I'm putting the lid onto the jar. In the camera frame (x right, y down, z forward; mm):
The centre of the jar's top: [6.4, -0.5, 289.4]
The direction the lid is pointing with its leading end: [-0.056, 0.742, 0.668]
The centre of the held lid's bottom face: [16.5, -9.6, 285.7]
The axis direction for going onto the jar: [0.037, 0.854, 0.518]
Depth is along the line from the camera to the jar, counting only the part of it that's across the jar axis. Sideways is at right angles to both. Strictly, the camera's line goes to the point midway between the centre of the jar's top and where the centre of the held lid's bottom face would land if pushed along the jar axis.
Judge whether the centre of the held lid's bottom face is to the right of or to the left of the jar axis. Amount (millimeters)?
Right, 10.3 mm
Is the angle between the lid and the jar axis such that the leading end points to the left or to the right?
Left
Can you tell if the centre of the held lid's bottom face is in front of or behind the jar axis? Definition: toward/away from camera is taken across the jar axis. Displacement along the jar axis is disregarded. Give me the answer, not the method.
Behind
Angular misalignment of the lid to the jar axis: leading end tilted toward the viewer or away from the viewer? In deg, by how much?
Away, 11 deg
